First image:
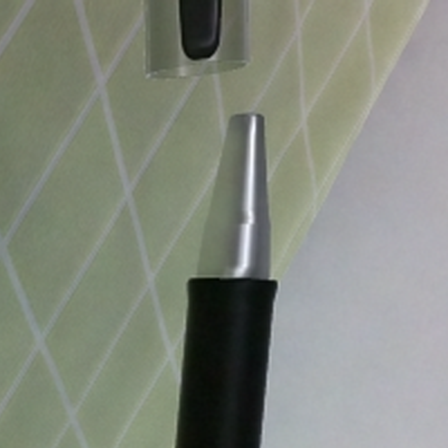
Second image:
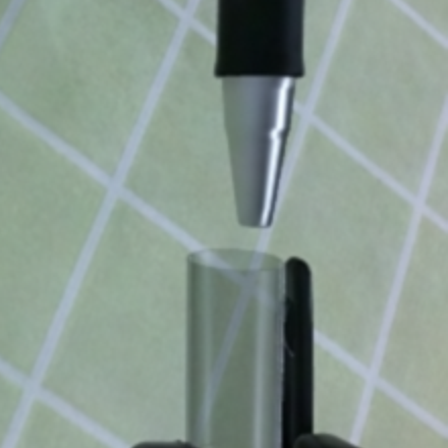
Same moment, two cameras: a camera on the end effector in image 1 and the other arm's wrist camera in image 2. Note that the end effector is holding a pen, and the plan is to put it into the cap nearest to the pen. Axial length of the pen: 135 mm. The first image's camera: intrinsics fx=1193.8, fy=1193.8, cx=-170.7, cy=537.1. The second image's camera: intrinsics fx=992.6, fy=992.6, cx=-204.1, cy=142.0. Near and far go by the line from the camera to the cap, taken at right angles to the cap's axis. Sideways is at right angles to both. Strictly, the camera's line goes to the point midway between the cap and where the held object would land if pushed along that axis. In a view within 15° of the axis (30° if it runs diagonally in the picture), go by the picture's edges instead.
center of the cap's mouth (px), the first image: (197, 70)
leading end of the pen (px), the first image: (246, 115)
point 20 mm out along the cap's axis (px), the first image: (200, 282)
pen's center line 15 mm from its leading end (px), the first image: (232, 275)
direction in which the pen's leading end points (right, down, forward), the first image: [0.02, -0.98, -0.20]
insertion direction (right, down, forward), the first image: [-0.08, -0.97, -0.23]
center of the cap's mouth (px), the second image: (234, 259)
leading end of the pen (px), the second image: (254, 226)
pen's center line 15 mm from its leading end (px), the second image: (258, 81)
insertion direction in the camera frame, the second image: [0.04, 0.99, 0.13]
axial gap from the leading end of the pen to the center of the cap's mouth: 5 mm
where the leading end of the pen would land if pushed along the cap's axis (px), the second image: (253, 269)
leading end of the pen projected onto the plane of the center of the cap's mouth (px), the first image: (246, 64)
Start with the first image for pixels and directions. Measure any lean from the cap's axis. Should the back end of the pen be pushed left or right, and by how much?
Right, 5°
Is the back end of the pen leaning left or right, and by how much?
Left, 5°
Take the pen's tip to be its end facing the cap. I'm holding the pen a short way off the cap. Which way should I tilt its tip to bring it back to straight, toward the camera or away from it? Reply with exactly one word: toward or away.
toward
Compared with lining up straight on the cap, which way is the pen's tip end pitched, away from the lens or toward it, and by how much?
Away from the lens, 3°
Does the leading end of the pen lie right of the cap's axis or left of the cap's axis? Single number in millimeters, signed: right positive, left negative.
4
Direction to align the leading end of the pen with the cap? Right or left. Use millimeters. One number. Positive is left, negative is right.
4
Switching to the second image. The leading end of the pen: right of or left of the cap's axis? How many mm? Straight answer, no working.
right, 2 mm
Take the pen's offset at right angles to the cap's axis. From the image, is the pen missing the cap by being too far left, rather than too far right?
No
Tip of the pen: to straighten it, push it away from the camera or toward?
Away
